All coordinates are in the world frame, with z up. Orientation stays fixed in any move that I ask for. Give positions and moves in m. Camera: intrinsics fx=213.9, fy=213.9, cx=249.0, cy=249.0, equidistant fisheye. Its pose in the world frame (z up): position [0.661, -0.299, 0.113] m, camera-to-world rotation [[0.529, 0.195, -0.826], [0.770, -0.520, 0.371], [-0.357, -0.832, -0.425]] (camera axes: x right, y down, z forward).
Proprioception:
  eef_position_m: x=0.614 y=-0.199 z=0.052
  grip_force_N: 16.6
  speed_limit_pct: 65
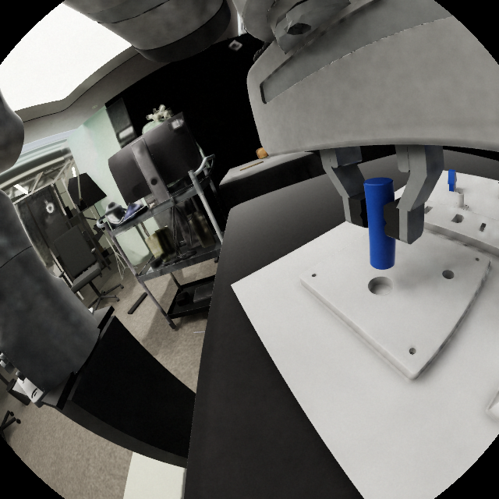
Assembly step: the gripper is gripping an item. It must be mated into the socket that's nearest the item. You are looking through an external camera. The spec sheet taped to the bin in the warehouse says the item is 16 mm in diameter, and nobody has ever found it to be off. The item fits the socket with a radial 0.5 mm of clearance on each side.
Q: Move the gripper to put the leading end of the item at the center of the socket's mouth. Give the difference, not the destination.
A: x=0.000 y=-0.002 z=-0.017
